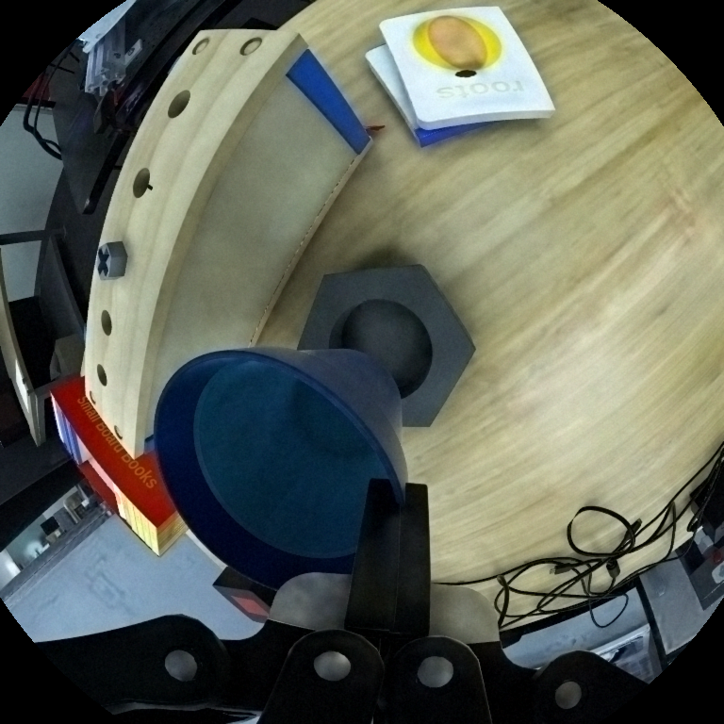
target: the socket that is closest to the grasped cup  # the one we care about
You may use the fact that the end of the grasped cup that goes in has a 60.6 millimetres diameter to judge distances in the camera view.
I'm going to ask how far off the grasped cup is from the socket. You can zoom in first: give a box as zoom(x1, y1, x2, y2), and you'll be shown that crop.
zoom(140, 190, 550, 600)
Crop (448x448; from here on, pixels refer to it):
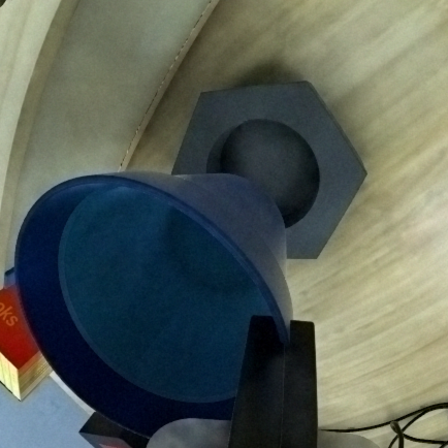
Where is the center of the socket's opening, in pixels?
(260, 177)
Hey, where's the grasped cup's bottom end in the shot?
(224, 234)
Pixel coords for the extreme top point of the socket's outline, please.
(261, 118)
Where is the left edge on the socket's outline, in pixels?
(205, 174)
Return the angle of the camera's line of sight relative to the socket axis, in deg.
19°
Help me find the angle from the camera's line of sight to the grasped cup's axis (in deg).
25°
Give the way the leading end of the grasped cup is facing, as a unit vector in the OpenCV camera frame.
[0.23, -0.17, 0.96]
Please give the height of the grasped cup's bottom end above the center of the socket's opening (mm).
38.5 mm
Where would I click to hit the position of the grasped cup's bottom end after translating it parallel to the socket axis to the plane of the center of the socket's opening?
(246, 206)
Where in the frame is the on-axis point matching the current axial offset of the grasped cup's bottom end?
(241, 201)
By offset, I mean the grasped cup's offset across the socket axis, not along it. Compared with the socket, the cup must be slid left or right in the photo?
Right
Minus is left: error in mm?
-7.9 mm
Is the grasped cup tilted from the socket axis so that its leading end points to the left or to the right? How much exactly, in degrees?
left, 2°
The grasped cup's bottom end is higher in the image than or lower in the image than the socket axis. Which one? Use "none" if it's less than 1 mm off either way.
lower
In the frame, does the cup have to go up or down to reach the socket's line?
It has to go up in the frame.
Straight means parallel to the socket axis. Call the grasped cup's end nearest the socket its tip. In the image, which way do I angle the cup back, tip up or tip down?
Tip up
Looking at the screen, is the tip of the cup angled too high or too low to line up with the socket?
Too low
